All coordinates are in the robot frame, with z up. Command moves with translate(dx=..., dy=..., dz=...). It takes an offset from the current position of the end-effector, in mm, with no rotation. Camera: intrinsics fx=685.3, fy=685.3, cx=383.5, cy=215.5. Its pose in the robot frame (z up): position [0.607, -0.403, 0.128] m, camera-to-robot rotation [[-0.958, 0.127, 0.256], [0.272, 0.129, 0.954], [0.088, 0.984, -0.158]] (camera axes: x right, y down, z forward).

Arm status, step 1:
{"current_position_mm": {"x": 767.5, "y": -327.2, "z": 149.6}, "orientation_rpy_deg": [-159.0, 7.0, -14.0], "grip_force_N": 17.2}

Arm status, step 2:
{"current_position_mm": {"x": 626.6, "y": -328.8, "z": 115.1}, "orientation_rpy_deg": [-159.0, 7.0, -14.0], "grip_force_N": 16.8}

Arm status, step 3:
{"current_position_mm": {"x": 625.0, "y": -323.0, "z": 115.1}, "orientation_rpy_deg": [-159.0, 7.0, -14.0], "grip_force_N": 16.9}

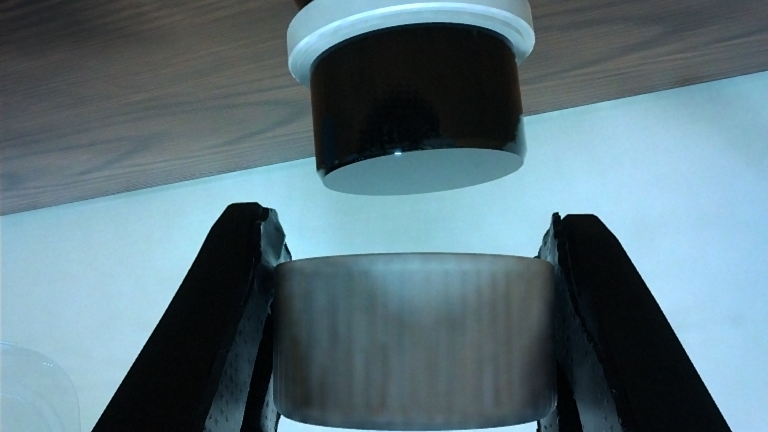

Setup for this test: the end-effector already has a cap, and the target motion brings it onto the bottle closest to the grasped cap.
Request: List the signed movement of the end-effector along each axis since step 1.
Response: {"x": -142.5, "y": 4.2, "z": -34.5}
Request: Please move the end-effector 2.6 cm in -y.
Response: translate(dx=0.0, dy=-26.0, dz=0.0)
